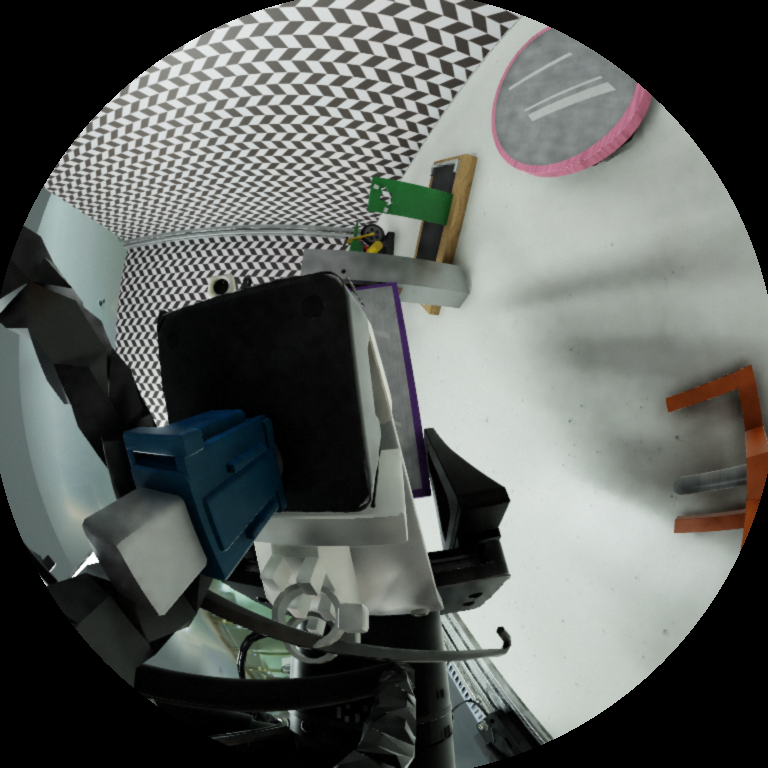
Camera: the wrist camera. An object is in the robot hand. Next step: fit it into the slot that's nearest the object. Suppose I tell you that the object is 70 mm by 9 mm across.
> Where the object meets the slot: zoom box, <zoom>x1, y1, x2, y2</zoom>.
<zoom>280, 210, 430, 360</zoom>
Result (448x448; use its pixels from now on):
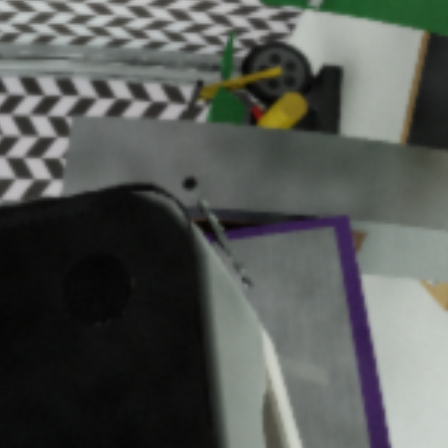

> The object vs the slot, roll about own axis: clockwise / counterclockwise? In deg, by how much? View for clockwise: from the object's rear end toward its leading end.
Counterclockwise, 18°

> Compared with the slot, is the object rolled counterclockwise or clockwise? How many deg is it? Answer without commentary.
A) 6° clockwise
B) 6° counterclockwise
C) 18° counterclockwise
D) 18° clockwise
C

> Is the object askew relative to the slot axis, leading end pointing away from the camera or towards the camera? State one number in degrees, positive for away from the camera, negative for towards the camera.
6

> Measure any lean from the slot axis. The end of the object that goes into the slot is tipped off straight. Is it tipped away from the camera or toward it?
away

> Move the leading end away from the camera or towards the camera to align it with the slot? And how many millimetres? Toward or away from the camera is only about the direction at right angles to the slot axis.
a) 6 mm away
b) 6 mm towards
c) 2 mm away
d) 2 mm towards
c

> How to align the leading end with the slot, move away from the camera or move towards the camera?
Away
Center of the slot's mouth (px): (235, 234)
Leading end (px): (236, 239)
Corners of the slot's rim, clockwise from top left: (121, 216), (350, 232), (341, 254), (119, 240)
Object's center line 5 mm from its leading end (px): (236, 250)
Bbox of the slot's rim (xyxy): [119, 216, 350, 254]
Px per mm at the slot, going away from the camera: 2.1
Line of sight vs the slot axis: 47°
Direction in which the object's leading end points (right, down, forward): [-0.09, -0.87, 0.48]
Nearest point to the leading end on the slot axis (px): (236, 244)
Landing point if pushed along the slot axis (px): (235, 229)
